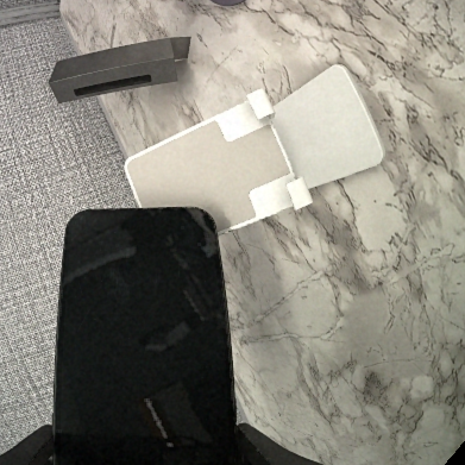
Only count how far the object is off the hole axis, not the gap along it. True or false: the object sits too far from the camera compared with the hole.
False

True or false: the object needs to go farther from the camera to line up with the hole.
True

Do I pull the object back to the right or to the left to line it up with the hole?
left

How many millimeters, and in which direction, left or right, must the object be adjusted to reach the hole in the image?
21 mm, left

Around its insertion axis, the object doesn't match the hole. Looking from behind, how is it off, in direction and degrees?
Clockwise by 11.0°
